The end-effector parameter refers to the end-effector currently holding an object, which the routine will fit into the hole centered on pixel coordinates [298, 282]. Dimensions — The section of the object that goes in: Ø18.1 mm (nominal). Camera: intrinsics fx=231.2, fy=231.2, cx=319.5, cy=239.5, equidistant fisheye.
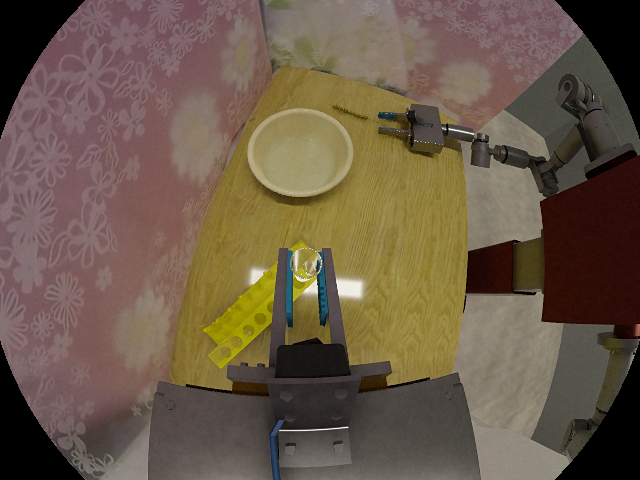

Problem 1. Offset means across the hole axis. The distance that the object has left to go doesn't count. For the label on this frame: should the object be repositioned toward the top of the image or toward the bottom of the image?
Bottom
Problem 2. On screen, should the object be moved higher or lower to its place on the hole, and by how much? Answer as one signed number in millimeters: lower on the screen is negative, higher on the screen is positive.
-10.4 mm
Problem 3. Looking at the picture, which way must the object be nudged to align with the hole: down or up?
Down
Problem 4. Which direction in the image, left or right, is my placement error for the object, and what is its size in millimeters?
Right, 4.5 mm
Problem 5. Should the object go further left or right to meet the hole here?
left
